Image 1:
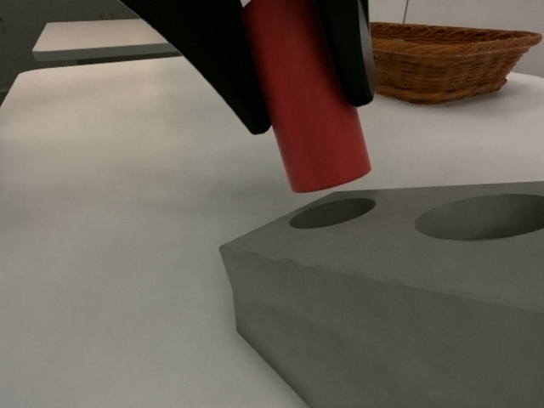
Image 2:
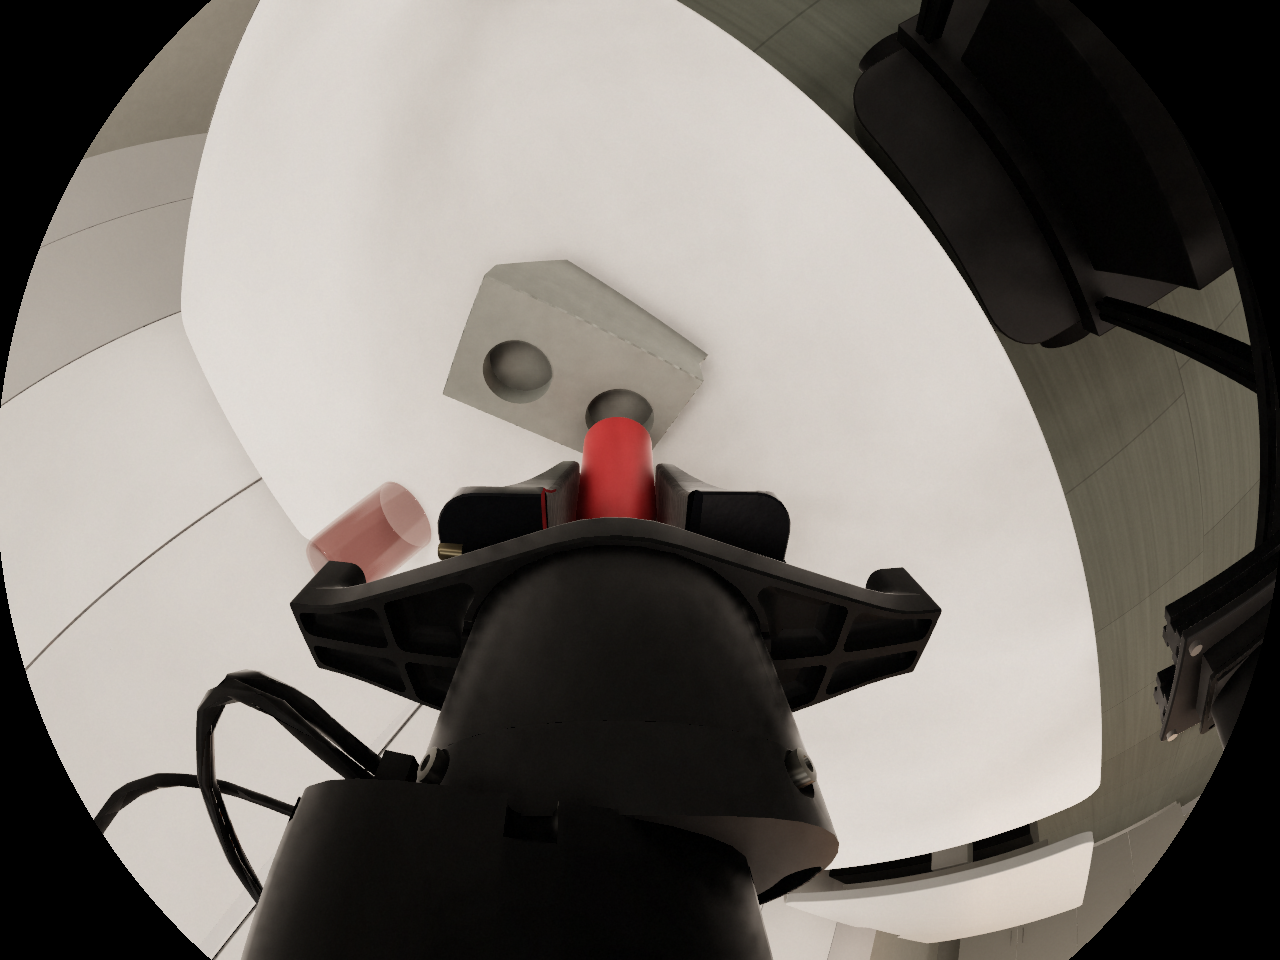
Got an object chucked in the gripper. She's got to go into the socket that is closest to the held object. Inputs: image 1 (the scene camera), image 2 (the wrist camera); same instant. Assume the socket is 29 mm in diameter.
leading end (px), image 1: [330, 180]
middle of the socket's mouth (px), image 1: [331, 212]
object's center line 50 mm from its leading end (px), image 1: [289, 28]
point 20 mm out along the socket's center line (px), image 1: [315, 153]
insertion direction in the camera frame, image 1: [0.28, 0.94, 0.19]
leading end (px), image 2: [617, 444]
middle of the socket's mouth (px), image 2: [619, 418]
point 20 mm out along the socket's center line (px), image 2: [618, 447]
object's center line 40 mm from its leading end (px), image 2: [616, 513]
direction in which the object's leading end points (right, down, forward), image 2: [-0.03, -0.66, 0.75]
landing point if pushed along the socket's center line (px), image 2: [618, 431]
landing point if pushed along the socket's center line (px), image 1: [337, 206]

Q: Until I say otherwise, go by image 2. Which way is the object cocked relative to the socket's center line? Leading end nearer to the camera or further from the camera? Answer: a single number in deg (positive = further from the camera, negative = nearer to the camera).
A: 0

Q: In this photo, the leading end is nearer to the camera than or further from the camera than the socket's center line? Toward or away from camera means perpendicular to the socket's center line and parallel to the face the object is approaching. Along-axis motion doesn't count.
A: further
